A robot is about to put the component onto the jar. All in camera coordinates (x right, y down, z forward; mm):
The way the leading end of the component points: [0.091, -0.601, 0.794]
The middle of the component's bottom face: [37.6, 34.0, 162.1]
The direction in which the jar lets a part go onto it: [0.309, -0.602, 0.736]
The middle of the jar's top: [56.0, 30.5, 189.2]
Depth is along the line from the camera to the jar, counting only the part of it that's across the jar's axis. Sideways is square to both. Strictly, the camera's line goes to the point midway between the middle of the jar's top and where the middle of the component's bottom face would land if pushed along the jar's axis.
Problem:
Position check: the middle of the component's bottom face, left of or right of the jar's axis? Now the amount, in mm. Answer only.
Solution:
left, 9.4 mm
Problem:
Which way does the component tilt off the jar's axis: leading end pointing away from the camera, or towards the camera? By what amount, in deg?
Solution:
away, 1.3 degrees
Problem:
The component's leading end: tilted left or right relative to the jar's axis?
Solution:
left
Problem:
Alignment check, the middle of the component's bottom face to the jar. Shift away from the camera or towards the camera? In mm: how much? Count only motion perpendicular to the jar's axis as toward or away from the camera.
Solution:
away, 15.1 mm
